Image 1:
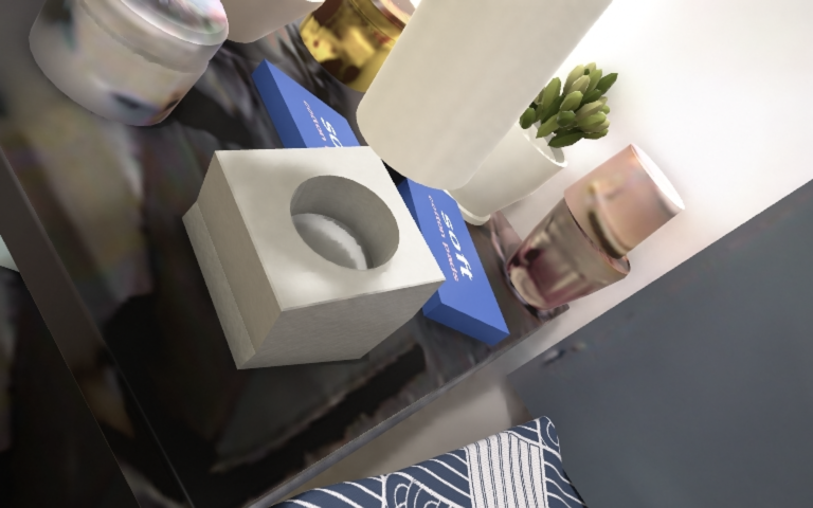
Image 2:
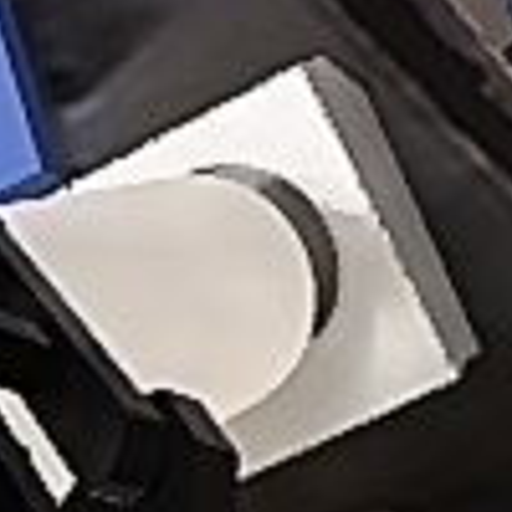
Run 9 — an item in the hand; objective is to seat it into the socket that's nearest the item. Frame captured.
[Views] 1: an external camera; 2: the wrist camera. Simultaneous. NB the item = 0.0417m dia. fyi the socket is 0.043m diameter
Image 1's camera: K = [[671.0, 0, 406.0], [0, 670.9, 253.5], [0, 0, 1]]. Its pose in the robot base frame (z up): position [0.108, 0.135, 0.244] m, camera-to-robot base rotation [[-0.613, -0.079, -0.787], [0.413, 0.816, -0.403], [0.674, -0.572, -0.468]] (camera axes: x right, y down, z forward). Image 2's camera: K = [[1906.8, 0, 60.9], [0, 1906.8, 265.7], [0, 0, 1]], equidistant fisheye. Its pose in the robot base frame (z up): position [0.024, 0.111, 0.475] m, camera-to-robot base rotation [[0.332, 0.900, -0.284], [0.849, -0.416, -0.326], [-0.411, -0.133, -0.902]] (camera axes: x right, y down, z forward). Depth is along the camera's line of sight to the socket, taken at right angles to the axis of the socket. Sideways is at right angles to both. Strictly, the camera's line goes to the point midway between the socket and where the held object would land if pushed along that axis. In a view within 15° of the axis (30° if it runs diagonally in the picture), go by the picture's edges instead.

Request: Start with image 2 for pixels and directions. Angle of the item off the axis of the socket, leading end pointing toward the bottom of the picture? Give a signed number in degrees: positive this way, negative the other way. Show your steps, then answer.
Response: Leading end at (197, 295)
30 mm back along its center line: (139, 316)
If it were straight, that would be at (157, 329)
The difference has a component of 11.1 px toward the top of the picture
At about 6.19 px/mm, that's 11.1 / 6.19 = 1.8 mm
Its back end leans asin(1.8 / 30) = 3° that way, so its leading end points toward the bottom of the picture
Answer: 3
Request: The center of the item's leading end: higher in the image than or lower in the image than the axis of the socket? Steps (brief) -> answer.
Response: Leading end at (197, 295), socket at (232, 272)
Gap along the axis ≈ 48.0 mm
Pushed straight in, it lands at (250, 252)
Its miss has a component of 20.1 px toward the top of the picture
Scale that way ≈ 4.99 px/mm
Offset = 20.1 / 4.99 = 4.0 mm
Answer: higher
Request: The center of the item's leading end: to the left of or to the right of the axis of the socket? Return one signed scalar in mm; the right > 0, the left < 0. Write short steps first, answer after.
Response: Leading end at (197, 295), socket at (232, 272)
Gap along the axis ≈ 48.0 mm
Pushed straight in, it lands at (250, 252)
Its miss has a component of 17.5 px to the right
Scale that way ≈ 4.96 px/mm
Offset = 17.5 / 4.96 = 3.5 mm
Answer: 3.5
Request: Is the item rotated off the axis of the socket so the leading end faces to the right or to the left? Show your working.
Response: Leading end at (197, 295)
30 mm back along its center line: (139, 316)
If it were straight, that would be at (157, 329)
The difference has a component of 17.7 px to the left
At about 6.13 px/mm, that's 17.7 / 6.13 = 2.9 mm
Its back end leans asin(2.9 / 30) = 6° that way, so its leading end points to the right
Answer: right
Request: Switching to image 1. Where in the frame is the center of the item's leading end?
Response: (415, 141)
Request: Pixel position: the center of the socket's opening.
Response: (346, 220)
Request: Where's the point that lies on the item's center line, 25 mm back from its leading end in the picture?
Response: (458, 79)
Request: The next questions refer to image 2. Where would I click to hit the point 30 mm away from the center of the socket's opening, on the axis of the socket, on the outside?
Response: (199, 299)
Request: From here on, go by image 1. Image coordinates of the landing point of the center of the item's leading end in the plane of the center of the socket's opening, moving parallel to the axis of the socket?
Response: (356, 230)
